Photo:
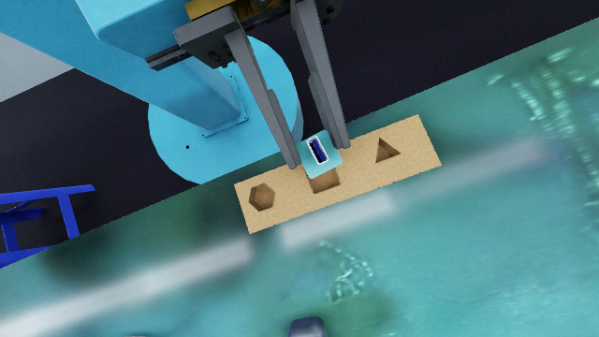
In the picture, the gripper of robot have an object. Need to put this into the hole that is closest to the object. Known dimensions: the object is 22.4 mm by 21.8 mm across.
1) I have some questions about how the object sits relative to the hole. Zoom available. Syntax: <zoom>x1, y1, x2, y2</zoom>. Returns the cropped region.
<zoom>260, 120, 370, 230</zoom>
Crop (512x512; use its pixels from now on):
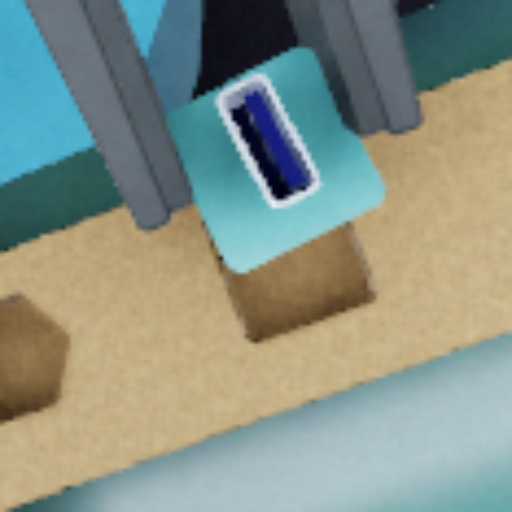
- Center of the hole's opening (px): [288, 255]
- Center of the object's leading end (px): [270, 161]
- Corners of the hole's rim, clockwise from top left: [198, 213], [329, 164], [382, 298], [247, 347]
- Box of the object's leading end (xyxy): [155, 45, 388, 277]
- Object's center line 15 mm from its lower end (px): [271, 148]
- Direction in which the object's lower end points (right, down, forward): [0.09, 0.02, 1.00]
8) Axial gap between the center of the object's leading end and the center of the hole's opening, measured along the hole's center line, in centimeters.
Hard to tell when looking along the axis: roughly 2.5 to 4.1 cm. A look from the side would settle it.
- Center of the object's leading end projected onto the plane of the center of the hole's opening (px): [275, 194]
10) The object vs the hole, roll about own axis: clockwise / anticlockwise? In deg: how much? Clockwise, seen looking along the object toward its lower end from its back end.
Anticlockwise, 6.6°
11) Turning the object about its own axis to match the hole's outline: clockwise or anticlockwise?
Clockwise
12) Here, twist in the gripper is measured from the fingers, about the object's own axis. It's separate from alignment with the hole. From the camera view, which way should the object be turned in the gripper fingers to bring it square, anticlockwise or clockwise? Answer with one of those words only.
clockwise
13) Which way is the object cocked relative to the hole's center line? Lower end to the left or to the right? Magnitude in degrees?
Left, 1.3°
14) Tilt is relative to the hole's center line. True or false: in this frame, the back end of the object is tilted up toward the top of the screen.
False
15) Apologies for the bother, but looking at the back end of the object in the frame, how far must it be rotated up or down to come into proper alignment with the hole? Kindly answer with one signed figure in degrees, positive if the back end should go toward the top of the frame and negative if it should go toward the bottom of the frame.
+3.9°
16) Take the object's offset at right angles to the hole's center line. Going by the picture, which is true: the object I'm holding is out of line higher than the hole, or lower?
higher
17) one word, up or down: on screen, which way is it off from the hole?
up
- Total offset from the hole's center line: 1.0 cm
